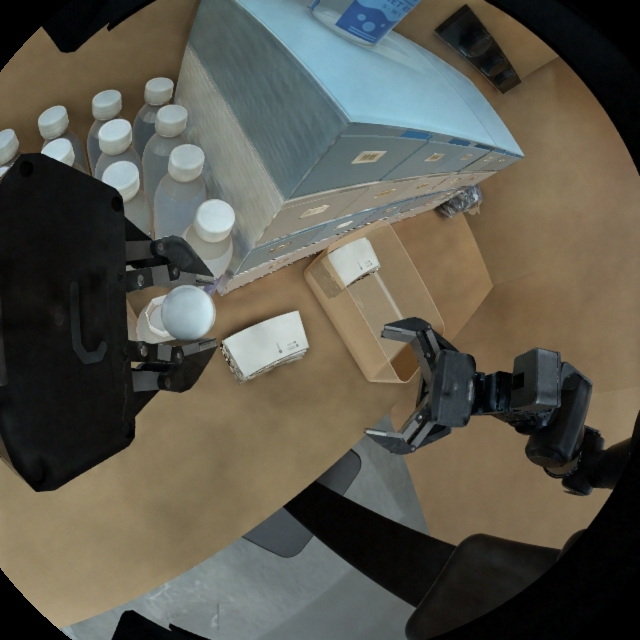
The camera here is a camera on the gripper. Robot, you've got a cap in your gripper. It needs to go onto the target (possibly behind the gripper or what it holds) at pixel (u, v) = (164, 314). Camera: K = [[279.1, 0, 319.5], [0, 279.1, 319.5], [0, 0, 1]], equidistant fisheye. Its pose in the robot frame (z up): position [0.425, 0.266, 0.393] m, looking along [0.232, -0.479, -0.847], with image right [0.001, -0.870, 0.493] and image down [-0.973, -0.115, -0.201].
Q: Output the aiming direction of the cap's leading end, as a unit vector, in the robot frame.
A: [0.25, -0.16, -0.96]
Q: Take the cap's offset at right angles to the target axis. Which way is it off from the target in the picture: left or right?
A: Right
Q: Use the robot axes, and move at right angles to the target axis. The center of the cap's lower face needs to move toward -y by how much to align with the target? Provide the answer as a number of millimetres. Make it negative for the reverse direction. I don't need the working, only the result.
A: -17
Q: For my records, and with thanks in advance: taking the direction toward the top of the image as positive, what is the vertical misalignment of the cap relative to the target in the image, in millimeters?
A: -1 mm
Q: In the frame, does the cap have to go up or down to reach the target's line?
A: It has to go up in the frame.
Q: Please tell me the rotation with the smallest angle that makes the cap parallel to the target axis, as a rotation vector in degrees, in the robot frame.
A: [9, 14, 0]
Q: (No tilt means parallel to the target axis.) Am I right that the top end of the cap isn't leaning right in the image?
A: Yes
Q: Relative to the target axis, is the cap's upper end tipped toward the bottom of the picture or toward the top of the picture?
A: Down
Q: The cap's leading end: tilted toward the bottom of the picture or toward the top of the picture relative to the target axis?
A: Up
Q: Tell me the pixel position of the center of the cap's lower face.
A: (190, 312)
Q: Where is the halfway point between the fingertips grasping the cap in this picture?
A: (194, 312)
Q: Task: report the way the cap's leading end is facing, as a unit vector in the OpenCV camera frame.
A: [-0.33, -0.03, 0.94]
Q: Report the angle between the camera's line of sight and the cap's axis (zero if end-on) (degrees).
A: 7 degrees
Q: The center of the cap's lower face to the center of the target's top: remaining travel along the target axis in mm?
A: Can't tell exactly from nearly end-on: probably 4 to 25 mm. A look from the side would help.
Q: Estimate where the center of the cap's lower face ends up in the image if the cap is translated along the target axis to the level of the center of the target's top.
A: (188, 318)
